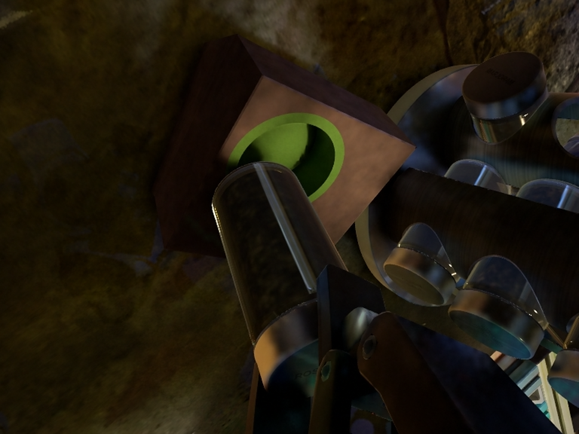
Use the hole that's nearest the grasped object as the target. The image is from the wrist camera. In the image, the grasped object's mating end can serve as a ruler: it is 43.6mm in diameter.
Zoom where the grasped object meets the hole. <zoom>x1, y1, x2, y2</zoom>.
<zoom>70, 50, 420, 400</zoom>
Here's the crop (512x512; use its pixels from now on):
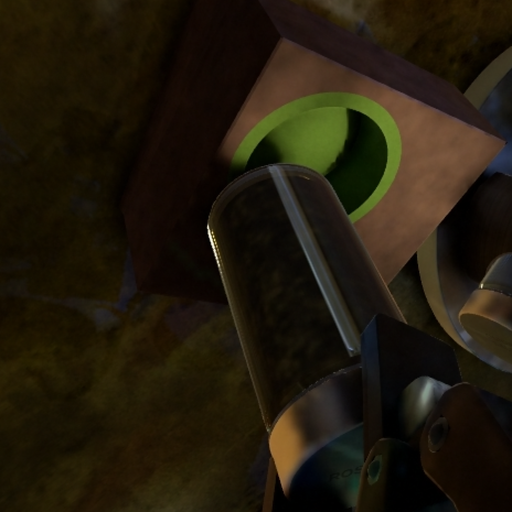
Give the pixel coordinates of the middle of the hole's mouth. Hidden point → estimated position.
[317, 173]
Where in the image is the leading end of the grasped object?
[271, 213]
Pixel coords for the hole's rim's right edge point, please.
[386, 140]
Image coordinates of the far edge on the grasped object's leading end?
[292, 251]
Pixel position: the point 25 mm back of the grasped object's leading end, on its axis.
[293, 265]
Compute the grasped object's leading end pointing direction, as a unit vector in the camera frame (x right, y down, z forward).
[-0.32, -0.67, 0.67]
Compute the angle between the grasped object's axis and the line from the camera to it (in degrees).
43°
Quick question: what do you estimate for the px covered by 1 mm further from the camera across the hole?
2.3
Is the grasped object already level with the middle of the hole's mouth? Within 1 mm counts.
yes
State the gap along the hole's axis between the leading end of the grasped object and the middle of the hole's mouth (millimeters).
1 mm
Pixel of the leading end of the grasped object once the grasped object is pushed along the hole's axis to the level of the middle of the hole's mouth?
[270, 211]
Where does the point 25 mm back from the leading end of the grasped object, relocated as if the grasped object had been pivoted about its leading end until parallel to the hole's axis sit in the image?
[294, 265]
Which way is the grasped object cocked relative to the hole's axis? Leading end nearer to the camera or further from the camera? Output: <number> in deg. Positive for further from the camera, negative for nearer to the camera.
1
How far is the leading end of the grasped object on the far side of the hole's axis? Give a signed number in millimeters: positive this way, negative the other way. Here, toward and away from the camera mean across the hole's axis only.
6
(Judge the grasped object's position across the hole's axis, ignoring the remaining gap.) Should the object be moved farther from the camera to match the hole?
No
